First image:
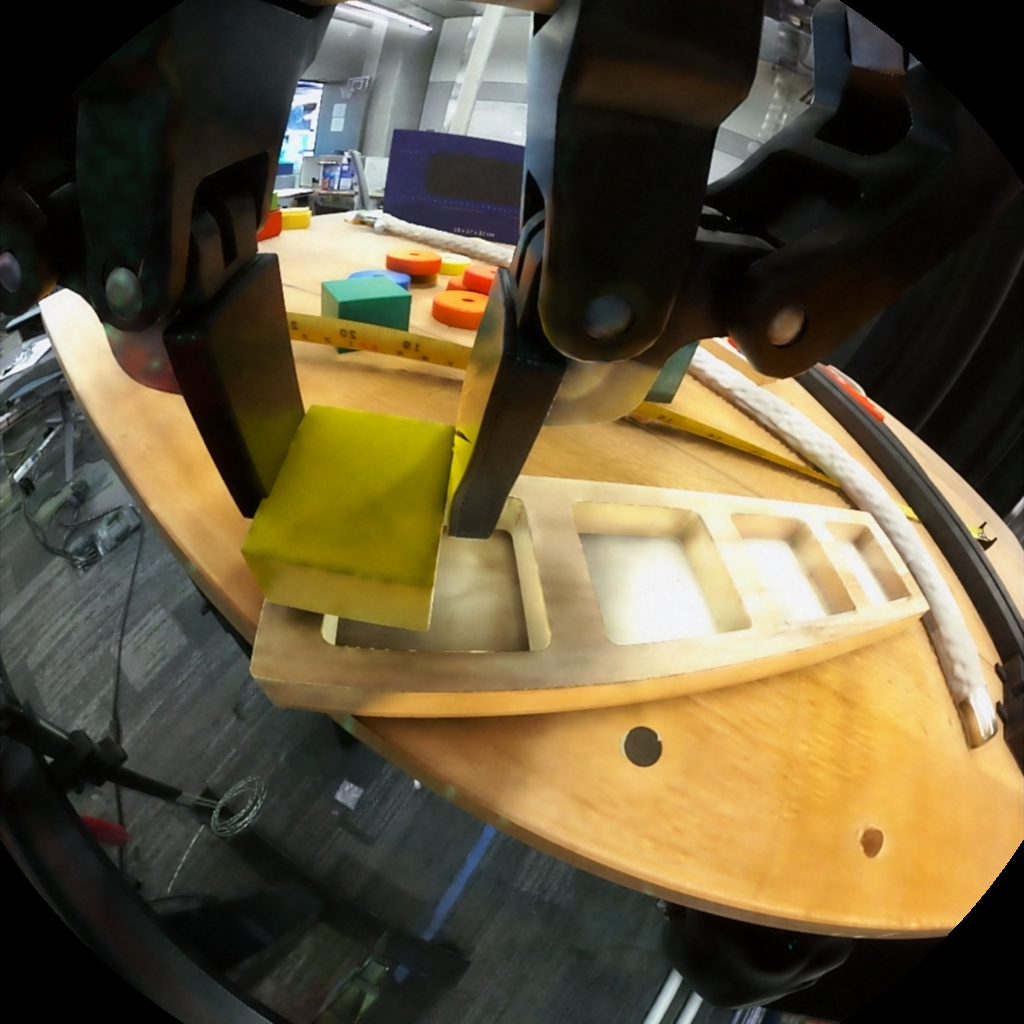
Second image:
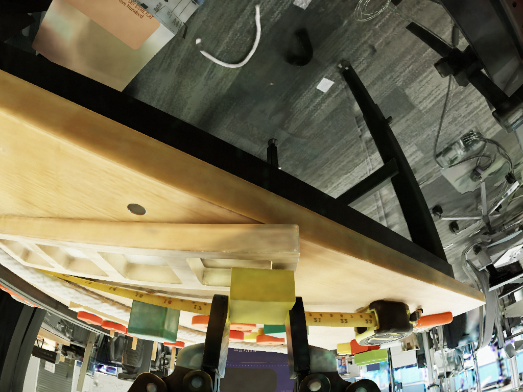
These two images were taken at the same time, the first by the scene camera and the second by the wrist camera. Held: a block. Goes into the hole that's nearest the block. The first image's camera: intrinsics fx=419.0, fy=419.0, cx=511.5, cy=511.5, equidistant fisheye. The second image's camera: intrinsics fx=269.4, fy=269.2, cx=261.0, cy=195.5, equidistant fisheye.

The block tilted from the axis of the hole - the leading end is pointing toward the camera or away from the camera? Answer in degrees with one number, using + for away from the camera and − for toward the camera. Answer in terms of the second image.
7
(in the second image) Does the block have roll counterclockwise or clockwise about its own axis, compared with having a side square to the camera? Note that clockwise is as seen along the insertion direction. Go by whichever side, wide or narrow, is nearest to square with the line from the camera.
clockwise
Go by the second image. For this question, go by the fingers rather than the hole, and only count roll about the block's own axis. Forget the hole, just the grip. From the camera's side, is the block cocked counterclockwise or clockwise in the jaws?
clockwise
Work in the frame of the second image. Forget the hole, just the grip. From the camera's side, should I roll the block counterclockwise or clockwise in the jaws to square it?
counterclockwise
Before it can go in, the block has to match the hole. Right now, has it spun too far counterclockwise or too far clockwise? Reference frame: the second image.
clockwise
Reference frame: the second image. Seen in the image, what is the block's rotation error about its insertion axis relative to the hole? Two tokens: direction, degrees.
clockwise 7
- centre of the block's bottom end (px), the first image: (364, 537)
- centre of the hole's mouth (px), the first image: (437, 560)
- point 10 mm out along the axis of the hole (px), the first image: (441, 525)
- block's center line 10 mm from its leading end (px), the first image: (360, 503)
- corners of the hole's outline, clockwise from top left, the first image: (349, 484), (523, 496), (552, 651), (320, 646)
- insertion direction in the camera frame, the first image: [-0.21, 0.69, 0.69]
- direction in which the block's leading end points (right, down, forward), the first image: [-0.22, 0.60, 0.77]
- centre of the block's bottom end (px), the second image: (259, 284)
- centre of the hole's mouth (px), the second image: (232, 274)
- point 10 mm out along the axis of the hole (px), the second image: (231, 293)
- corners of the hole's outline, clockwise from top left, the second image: (184, 257), (272, 258), (271, 287), (202, 285)
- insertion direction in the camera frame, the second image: [0.01, -0.78, 0.62]
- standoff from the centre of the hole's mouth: 4.6 mm
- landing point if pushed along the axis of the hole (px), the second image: (259, 275)
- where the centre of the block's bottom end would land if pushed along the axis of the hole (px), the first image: (365, 553)
